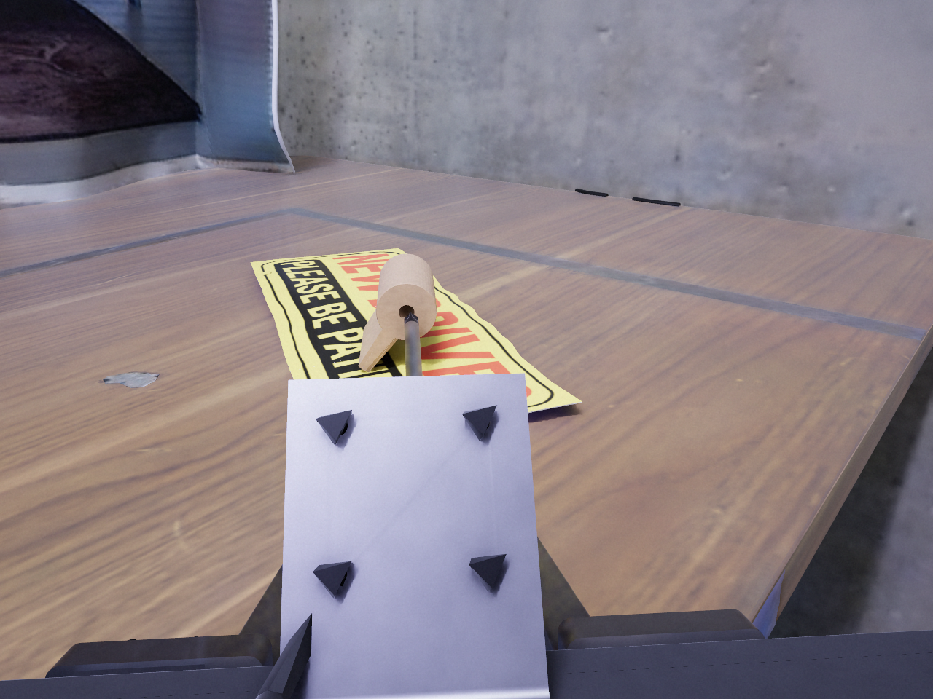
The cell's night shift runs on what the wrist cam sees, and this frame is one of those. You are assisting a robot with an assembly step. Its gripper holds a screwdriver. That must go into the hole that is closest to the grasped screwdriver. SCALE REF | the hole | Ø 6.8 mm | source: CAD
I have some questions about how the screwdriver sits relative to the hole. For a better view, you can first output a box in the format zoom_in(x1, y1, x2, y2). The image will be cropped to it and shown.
zoom_in(360, 270, 460, 370)
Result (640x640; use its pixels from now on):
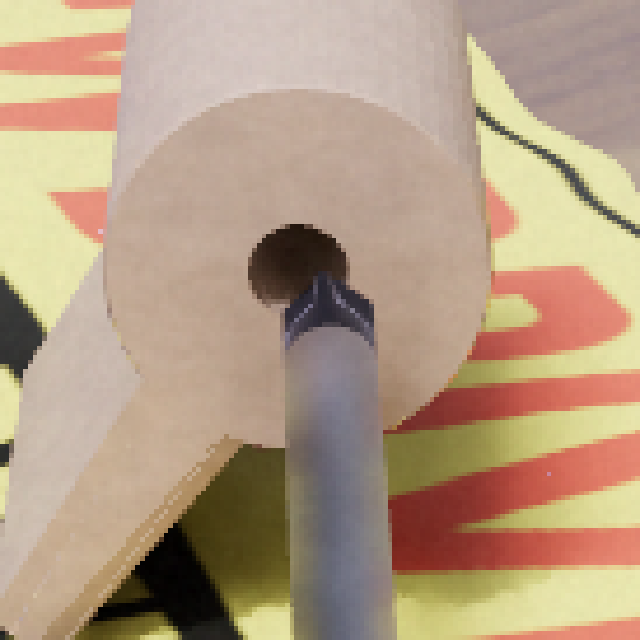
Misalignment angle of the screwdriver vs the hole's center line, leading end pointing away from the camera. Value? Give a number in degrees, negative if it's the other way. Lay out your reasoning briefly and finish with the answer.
If it were straight, the screwdriver would be seen about 20° from end-on
It's seen about 23° from end-on
Its tail end leans 23 - 20 = 3° further from the camera, so its leading end points nearer to the camera
So: -3
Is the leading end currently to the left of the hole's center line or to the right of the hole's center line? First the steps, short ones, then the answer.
Leading end at (326, 282), hole at (298, 272)
Gap along the axis ≈ 2.5 mm
Pushed straight in, it lands at (326, 269)
Its miss has a component of 27.5 px to the right
Scale that way ≈ 15.06 px/mm
Offset = 27.5 / 15.06 = 1.8 mm
So: Right
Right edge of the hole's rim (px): (349, 271)
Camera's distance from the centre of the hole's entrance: 31.8 cm
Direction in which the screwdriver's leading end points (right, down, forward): [-0.08, -0.43, 0.90]
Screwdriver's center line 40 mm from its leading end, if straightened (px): (331, 517)
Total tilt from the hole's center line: 3°
